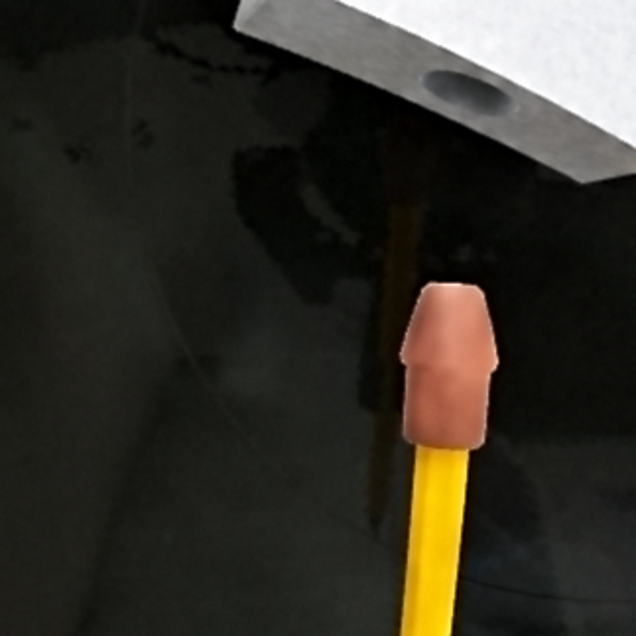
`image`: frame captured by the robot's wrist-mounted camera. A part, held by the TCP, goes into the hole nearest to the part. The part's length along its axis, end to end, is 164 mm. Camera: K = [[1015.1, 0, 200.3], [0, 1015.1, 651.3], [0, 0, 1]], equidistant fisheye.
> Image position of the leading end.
(453, 284)
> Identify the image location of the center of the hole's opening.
(469, 93)
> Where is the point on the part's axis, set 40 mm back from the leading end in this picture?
(433, 557)
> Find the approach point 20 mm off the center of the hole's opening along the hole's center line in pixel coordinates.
(435, 216)
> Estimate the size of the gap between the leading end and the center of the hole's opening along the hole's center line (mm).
29 mm
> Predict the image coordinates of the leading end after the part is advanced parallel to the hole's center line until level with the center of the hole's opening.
(504, 98)
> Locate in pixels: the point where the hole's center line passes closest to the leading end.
(417, 277)
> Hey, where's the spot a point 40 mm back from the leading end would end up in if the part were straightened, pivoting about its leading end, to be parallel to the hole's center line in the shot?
(371, 559)
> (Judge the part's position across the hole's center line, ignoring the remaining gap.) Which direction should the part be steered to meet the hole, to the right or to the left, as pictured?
It should be steered to the left.
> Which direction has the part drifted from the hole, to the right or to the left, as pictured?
It has drifted to the right.
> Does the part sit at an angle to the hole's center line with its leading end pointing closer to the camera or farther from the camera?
closer
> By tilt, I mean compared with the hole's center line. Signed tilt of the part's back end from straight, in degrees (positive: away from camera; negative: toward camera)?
+15.3°
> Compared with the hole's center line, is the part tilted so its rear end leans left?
no
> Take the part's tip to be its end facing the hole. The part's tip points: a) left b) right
a
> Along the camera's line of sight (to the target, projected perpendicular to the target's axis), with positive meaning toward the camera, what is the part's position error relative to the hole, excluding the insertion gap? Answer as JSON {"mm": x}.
{"mm": 2}
